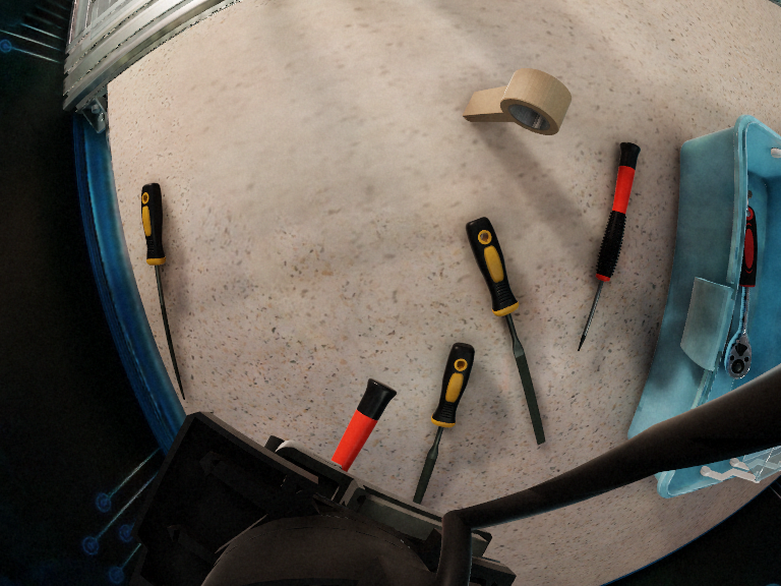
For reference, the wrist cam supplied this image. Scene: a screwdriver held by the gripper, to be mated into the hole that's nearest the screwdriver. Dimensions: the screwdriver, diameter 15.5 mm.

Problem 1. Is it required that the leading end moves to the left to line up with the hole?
No
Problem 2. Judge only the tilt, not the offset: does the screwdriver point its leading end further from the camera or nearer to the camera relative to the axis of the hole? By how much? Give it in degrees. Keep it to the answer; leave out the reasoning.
23° further
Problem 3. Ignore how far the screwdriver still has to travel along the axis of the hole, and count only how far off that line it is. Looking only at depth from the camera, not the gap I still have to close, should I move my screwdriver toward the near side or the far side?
Toward the far side.
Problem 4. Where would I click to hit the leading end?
[384, 383]
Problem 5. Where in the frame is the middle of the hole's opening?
[528, 117]
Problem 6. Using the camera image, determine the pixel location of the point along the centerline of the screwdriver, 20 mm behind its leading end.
[364, 419]
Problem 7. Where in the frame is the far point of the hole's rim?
[525, 124]
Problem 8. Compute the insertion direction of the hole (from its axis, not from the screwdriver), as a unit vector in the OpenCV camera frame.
[0.44, -0.87, -0.21]
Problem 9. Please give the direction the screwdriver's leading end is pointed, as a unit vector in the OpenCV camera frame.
[0.46, -0.87, 0.19]
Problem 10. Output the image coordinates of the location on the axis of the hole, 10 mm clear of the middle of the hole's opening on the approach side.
[521, 134]
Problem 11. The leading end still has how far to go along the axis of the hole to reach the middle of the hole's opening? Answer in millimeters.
146.9 mm
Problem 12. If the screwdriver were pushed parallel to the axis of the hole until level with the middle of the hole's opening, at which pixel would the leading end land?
[526, 105]
